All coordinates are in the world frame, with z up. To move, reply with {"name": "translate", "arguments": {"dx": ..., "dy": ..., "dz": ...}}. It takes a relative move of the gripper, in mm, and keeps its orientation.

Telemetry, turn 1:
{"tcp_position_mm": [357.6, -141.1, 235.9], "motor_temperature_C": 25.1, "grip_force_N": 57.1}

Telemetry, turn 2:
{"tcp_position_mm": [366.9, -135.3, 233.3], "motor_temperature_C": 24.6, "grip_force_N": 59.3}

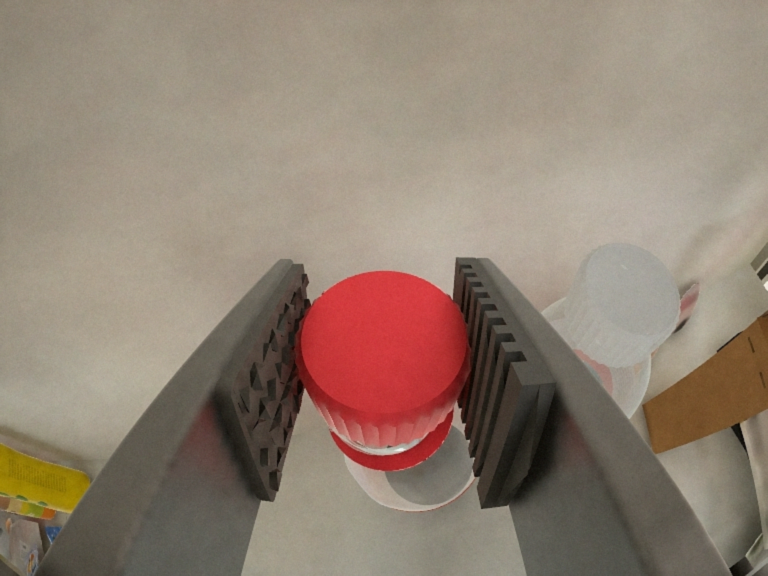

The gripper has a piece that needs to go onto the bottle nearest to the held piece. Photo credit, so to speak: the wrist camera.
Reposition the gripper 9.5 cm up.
{"name": "translate", "arguments": {"dx": 0.0, "dy": 0.0, "dz": 95.0}}

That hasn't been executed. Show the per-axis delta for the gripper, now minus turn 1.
[9.3, 5.8, -2.6]
